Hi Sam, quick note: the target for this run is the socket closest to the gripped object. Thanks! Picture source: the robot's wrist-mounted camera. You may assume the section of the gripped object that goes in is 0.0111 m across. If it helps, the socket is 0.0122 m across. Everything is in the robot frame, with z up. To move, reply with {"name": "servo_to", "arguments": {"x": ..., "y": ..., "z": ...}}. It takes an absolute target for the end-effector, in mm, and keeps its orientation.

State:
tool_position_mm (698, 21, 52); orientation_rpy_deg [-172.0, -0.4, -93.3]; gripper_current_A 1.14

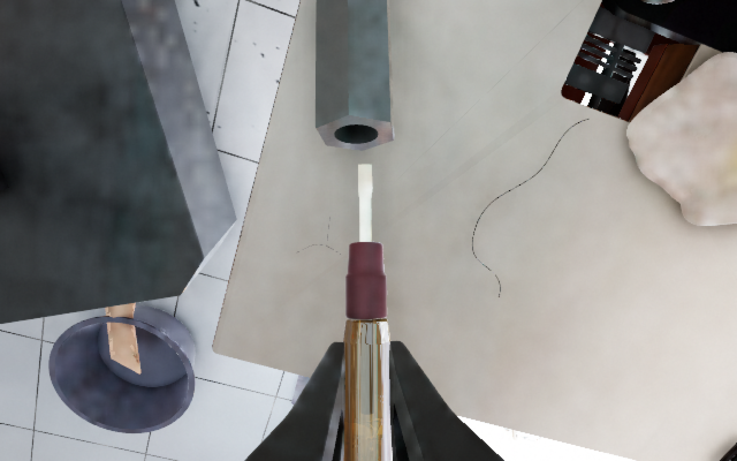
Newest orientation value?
[-172.0, -0.4, -93.3]

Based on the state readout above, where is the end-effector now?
(698, 21, 52)

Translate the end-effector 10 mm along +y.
{"name": "servo_to", "arguments": {"x": 698, "y": 31, "z": 52}}
